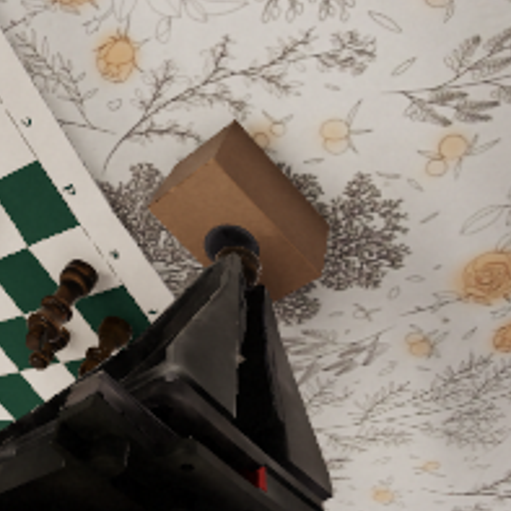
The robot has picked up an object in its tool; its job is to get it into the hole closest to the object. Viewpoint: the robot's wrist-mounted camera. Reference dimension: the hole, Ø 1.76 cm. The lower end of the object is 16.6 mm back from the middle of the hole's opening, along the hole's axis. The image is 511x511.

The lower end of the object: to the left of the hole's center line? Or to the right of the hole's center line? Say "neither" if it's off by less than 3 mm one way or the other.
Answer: right
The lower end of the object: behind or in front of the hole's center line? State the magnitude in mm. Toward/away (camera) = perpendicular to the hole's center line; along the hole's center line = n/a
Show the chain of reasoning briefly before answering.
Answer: Leading end at [237, 264], hole at [231, 248]
Gap along the axis ≈ 16.6 mm
Pushed straight in, it lands at [247, 238]
Its miss has a component of 14.8 px toward the viewer
Scale that way ≈ 2.16 px/mm
Offset = 14.8 / 2.16 = 6.9 mm
So: in front, 6.9 mm
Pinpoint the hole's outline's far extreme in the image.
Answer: [224, 265]
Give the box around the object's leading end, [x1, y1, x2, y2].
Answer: [214, 245, 261, 282]
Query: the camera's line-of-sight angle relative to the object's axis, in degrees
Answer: 40°
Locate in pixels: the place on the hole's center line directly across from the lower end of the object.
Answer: [220, 274]
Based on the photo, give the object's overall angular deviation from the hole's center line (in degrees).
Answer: 4°
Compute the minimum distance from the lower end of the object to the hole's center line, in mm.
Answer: 8.1 mm
